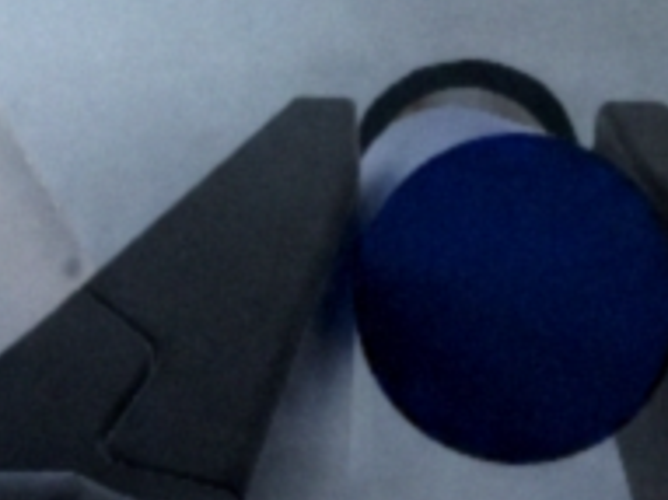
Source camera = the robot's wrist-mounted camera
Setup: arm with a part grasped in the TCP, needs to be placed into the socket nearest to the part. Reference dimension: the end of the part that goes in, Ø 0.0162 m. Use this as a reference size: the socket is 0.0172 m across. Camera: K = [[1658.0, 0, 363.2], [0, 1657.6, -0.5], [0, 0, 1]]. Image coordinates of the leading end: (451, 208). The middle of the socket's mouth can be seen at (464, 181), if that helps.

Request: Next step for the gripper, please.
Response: Tilt the part's rear end 2.1° left and 5.1° down in the image, pivoting on its leading end. Shift the part 1.7 mm right and 1.0 mm down in the image. Then push it straight in.
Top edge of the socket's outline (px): (464, 87)
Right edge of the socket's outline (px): (559, 182)
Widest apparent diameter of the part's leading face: 206 px
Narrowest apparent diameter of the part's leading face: 204 px
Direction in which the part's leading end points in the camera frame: [-0.01, 0.04, 1.00]
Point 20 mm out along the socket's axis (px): (473, 221)
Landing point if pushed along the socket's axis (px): (445, 170)
